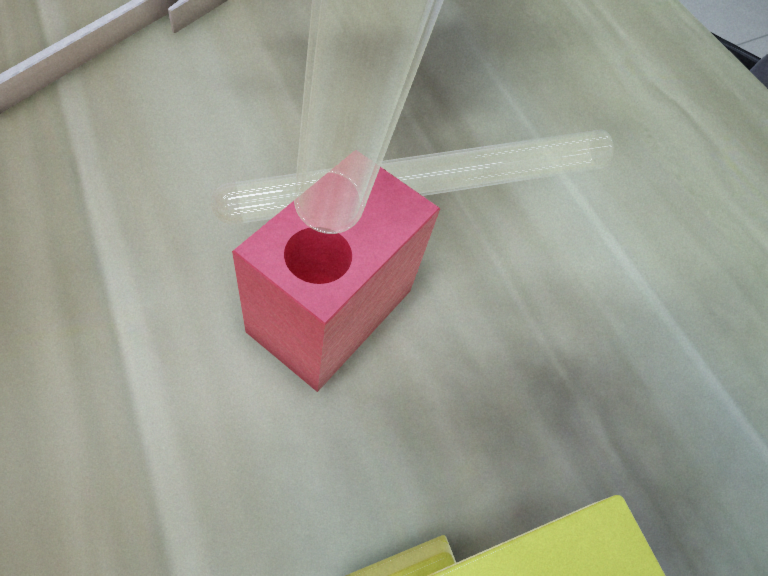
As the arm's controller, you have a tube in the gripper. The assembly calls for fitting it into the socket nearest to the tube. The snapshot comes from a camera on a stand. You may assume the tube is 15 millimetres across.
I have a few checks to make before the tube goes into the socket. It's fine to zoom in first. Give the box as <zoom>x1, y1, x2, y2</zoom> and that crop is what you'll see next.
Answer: <zoom>90, 0, 560, 470</zoom>
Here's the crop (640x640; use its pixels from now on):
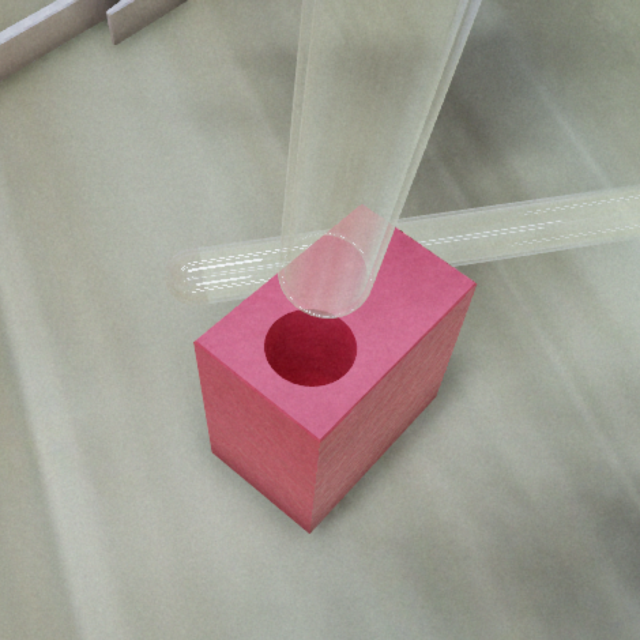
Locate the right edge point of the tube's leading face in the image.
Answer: x=373, y=279
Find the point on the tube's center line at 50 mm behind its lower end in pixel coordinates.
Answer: x=373, y=69
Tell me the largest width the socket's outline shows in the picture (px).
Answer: 93 px
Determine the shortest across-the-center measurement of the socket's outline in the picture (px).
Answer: 77 px
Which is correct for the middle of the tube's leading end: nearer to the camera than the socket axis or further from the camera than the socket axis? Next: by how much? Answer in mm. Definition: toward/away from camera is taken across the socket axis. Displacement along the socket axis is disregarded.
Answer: Further, 1.9 mm
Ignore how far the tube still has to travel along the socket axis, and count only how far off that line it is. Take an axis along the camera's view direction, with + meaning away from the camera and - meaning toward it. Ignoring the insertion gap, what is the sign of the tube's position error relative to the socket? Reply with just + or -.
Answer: +
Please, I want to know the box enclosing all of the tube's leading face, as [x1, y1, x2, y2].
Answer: [278, 230, 373, 319]
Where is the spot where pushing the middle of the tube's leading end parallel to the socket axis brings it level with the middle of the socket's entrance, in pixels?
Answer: x=320, y=338
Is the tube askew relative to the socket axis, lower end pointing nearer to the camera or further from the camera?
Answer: Further
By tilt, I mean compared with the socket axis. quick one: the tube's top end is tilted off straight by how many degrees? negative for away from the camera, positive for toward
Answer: +16°
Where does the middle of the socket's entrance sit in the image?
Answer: x=311, y=346
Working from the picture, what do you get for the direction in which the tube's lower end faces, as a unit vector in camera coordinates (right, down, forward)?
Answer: [-0.18, 0.24, 0.95]
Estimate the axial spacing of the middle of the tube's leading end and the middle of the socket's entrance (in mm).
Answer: 18.2 mm
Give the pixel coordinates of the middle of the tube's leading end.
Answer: x=326, y=274
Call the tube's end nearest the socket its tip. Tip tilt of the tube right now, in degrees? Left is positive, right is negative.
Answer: +3°
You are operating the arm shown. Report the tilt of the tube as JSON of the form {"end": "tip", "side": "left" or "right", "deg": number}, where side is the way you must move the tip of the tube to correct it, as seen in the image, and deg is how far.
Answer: {"end": "tip", "side": "right", "deg": 3}
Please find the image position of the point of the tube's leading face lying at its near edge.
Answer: x=321, y=319
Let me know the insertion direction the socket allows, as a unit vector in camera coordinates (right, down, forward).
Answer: [-0.14, 0.50, 0.86]
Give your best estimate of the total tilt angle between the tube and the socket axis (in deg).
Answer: 16°
